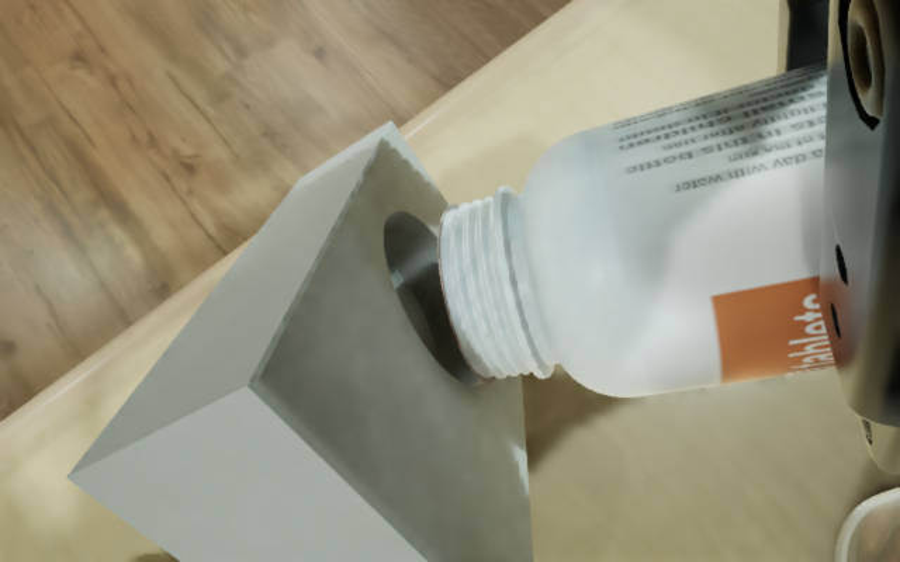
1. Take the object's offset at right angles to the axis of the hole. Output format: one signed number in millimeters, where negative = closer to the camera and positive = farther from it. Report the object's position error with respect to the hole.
-2
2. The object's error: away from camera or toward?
Toward the camera.
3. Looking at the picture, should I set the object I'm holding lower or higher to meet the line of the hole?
higher
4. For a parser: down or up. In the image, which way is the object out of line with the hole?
down
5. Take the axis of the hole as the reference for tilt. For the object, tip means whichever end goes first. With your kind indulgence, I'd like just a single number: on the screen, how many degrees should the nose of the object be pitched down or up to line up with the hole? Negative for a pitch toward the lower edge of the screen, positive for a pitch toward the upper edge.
-14°
